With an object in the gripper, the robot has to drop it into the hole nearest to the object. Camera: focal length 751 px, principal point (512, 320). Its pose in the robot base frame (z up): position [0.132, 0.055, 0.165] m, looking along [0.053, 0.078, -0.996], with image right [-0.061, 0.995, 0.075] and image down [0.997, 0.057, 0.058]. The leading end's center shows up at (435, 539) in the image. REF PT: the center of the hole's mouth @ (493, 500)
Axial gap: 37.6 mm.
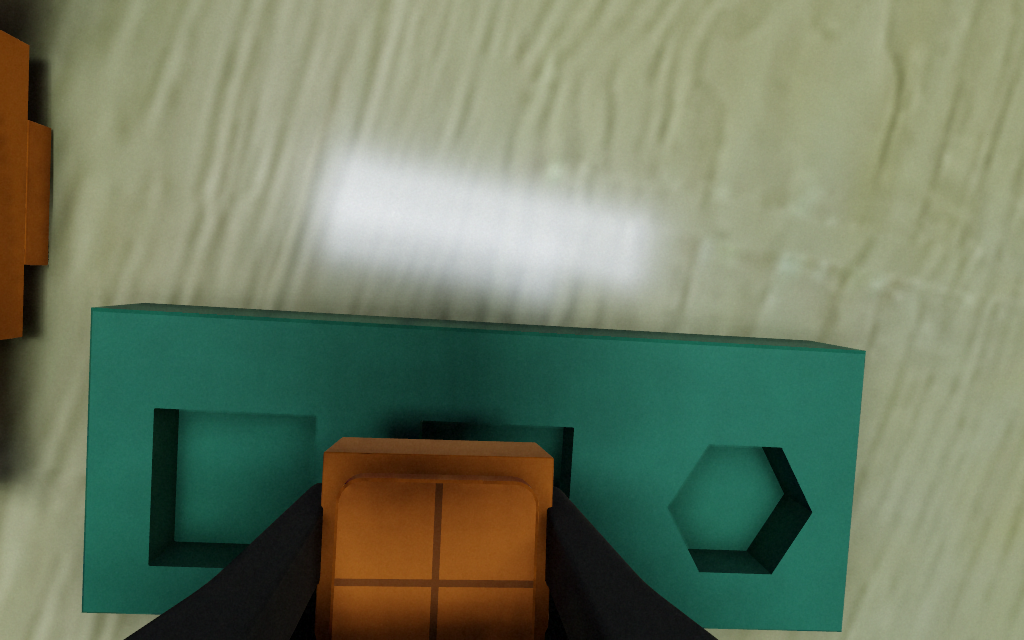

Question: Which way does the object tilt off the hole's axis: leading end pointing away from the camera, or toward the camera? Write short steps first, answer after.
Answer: If it were straight, the object would be seen about 20° from end-on
It's seen about 13° from end-on
Its back end leans 20 - 13 = 7° toward the camera, so its leading end points away from the camera
So: Away
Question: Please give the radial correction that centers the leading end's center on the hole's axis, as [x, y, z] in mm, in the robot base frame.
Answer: [4.6, 11.4, 0.0]
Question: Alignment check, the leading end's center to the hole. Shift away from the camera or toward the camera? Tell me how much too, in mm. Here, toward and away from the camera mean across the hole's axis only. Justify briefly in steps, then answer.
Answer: Leading end at (435, 539), hole at (493, 500)
Gap along the axis ≈ 37.6 mm
Pushed straight in, it lands at (440, 477)
Its miss has a component of 27.0 px toward the camera
Scale that way ≈ 4.64 px/mm
Offset = 27.0 / 4.64 = 5.8 mm
So: 5.8 mm away
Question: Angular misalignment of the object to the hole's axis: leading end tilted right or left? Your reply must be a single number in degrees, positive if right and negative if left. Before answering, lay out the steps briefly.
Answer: Leading end at (435, 539)
20 mm back along its center line: (435, 574)
If it were straight, that would be at (432, 590)
The difference has a component of 4.3 px right
At about 7.44 px/mm, that's 4.3 / 7.44 = 0.6 mm
Its back end leans asin(0.6 / 20) = 2° that way, so its leading end points left
So: -2
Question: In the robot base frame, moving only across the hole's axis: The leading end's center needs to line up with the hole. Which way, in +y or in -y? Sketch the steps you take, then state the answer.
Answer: Move right ≈ 10.9 mm, along [-0.11, 0.99, 0.00]
Move away from the camera ≈ 5.8 mm, along [0.99, 0.11, 0.00]
y: 10.9 × 0.99 + 5.8 × 0.11 = 11.4 mm
So: +y
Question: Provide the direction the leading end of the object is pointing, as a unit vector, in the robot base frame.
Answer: [0.11, -0.02, -0.99]
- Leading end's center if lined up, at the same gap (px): (504, 569)
